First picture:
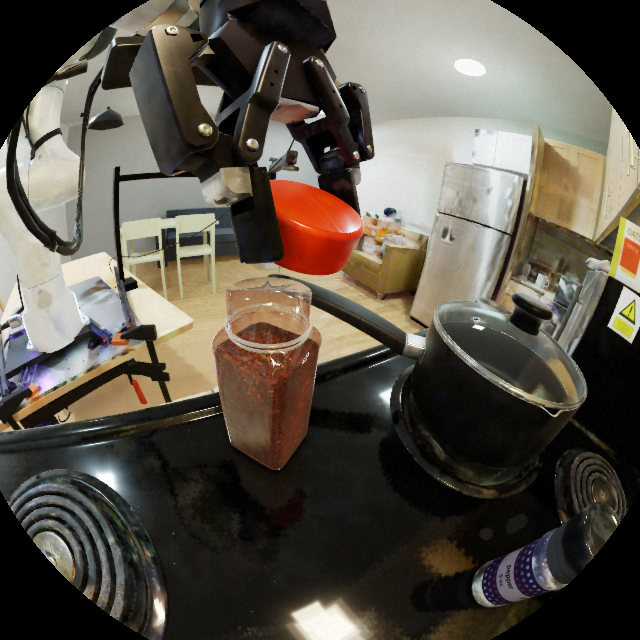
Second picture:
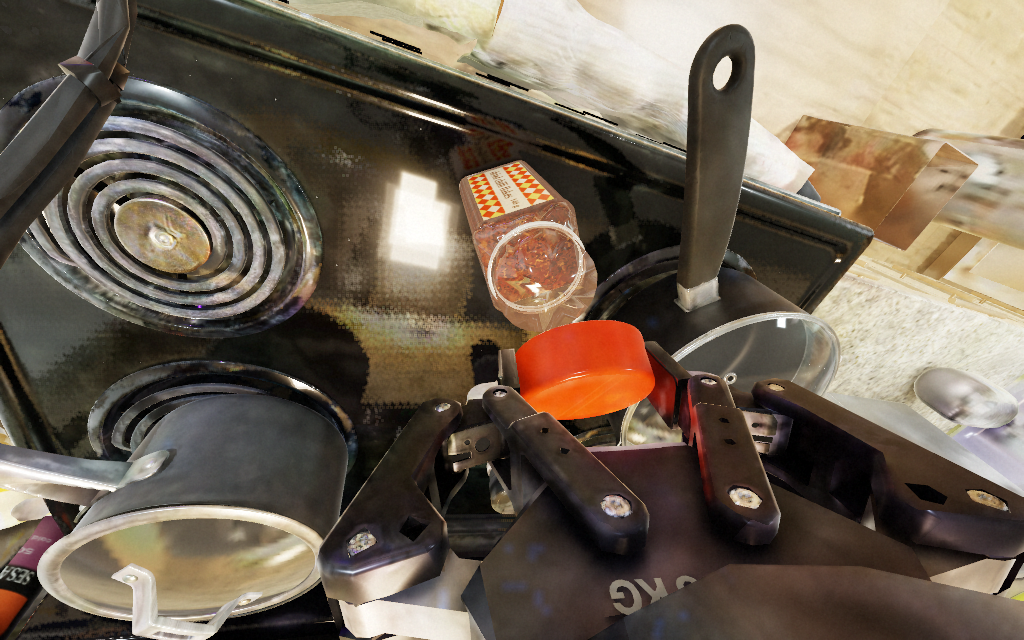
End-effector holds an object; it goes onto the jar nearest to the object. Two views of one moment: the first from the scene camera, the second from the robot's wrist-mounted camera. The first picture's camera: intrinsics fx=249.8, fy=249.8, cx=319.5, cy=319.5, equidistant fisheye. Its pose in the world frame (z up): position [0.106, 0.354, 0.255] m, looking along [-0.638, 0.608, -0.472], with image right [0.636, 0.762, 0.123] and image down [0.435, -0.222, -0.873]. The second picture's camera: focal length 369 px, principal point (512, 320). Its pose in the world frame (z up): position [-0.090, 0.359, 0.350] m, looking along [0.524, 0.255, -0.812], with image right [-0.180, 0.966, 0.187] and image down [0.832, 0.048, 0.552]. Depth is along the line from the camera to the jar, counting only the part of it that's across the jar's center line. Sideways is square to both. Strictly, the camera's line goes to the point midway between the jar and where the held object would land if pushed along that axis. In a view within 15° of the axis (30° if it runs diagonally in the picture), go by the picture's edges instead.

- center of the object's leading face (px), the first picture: (297, 239)
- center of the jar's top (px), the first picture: (269, 290)
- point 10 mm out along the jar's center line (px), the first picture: (270, 274)
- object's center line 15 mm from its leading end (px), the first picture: (307, 214)
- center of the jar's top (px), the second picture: (548, 290)
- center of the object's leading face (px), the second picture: (576, 353)
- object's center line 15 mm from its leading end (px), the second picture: (583, 384)
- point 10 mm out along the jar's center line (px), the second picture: (554, 300)
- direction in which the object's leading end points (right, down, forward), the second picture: [-0.10, -0.84, 0.53]
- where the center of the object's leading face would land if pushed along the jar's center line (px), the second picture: (556, 313)
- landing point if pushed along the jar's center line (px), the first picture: (292, 296)

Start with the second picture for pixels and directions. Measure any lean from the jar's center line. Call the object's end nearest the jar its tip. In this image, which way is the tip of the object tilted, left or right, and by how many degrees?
Right, 14 degrees

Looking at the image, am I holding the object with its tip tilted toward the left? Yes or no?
No

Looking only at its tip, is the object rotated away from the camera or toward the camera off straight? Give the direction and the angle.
Toward the camera, 20°

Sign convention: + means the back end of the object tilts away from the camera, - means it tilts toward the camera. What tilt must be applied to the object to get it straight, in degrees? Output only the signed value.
-20

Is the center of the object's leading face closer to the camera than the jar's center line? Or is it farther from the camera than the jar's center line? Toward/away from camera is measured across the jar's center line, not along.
farther
